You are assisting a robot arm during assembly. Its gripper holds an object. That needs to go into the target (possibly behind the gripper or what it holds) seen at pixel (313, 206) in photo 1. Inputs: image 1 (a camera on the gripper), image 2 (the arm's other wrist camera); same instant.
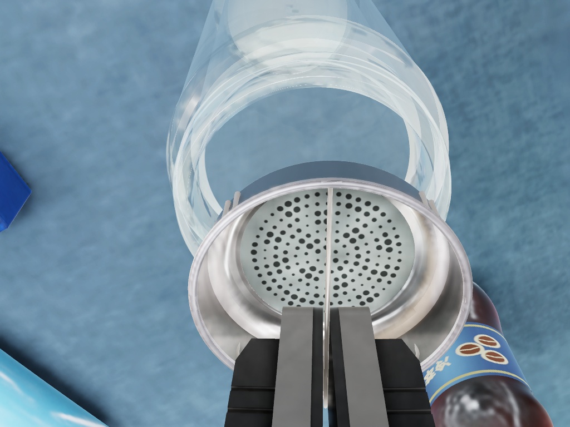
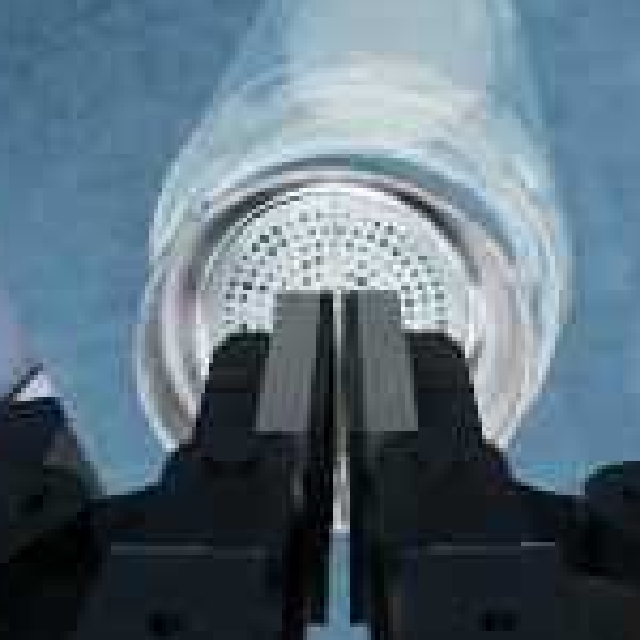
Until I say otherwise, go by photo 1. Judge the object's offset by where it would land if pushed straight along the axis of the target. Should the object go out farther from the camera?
No
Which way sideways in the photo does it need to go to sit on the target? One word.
left
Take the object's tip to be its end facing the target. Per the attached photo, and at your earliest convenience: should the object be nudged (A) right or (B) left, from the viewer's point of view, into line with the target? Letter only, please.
B
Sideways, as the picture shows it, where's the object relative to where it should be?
Too far right
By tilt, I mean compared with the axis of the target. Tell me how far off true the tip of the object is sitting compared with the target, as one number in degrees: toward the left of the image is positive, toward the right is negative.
-4°
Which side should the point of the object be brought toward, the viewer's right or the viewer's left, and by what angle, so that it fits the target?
The viewer's left, 4°
